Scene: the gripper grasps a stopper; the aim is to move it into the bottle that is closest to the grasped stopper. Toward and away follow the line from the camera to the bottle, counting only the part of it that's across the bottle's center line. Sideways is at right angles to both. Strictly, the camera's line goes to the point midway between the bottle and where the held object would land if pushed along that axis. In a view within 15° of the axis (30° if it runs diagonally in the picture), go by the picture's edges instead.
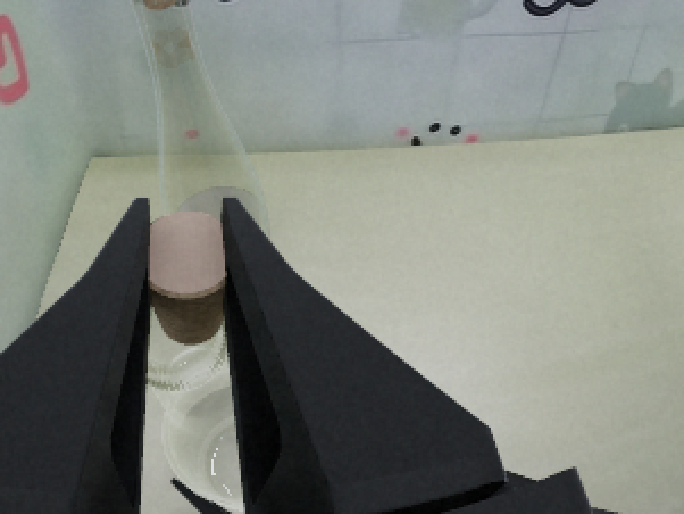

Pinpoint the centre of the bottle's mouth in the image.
(166, 324)

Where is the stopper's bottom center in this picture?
(191, 318)

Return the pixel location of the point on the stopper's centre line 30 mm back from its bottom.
(186, 258)

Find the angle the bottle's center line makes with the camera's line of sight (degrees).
27.4°

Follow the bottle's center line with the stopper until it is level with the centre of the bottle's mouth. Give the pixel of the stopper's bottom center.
(192, 321)

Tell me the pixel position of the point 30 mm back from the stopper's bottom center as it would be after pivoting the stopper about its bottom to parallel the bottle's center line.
(165, 262)

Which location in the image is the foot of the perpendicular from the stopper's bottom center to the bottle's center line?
(164, 320)

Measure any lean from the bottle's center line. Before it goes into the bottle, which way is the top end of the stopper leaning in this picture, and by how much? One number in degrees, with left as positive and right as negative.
-8.7°
